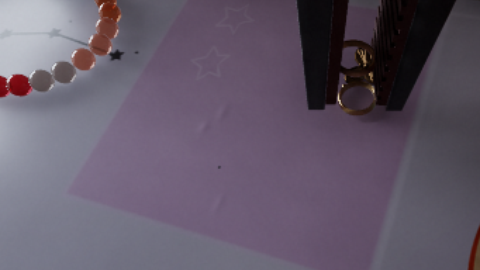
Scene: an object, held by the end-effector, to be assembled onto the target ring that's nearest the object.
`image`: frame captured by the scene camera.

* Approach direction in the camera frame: [0.10, 0.45, 0.89]
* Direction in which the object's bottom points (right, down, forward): [-0.05, 0.49, 0.87]
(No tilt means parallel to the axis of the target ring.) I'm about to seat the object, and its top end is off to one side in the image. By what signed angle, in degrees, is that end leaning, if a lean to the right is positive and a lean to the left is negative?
8°
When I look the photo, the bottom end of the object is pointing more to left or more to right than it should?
left
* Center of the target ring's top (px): [356, 95]
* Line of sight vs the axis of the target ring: 37°
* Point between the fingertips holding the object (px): [354, 69]
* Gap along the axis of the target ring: 15.9 mm
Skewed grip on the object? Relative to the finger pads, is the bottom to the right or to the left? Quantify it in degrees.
Unclear from this view: probably between 17° left and 22° right. A closer look or another angle would help.
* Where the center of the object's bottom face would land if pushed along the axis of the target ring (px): [357, 95]
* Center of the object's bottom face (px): [355, 60]
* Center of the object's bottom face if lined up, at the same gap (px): [354, 61]
